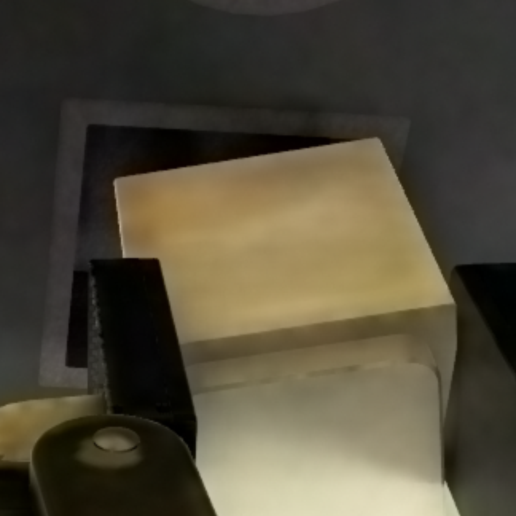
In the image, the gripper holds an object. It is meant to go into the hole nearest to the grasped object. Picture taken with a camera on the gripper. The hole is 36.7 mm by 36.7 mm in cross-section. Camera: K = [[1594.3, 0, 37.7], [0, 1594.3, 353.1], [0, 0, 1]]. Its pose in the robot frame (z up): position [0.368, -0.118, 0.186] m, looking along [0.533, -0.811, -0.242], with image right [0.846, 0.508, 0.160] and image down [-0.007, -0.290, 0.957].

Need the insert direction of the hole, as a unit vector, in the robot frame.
[0.44, -0.51, -0.74]
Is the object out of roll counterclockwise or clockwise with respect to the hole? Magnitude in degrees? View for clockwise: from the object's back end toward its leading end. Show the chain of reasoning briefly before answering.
Across its leading end, its midline runs from (130, 290) to (385, 251)
Matched to the hole, that would run from (130, 264) to (383, 277)
So it's rolled about 13° counterclockwise
Answer: counterclockwise, 13 degrees
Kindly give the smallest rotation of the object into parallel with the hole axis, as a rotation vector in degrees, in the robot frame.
[1, 0, 1]
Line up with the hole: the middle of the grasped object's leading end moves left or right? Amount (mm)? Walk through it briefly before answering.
Leading end at (257, 271), hole at (214, 259)
Gap along the axis ≈ 10.0 mm
Pushed straight in, it lands at (248, 230)
Its miss has a component of 38.3 px right
Scale that way ≈ 7.75 px/mm
Offset = 38.3 / 7.75 = 4.9 mm
Answer: left, 4.9 mm
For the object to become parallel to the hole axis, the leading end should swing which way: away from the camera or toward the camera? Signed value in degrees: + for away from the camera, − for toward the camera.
-1
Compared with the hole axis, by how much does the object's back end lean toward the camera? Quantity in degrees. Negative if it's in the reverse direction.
1
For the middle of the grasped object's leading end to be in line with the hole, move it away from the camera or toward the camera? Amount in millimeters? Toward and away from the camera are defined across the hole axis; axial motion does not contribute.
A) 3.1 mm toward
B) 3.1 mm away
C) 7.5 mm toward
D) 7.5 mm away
B
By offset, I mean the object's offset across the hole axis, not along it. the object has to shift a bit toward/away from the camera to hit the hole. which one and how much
away, 3.1 mm
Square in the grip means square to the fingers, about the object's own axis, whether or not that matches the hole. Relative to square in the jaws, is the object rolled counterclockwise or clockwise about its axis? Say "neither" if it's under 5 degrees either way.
counterclockwise
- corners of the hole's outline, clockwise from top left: (86, 123), (379, 140), (330, 380), (64, 367)
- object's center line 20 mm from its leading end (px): (280, 358)
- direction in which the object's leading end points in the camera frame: [-0.02, -0.54, 0.84]
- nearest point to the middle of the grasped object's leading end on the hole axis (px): (222, 299)
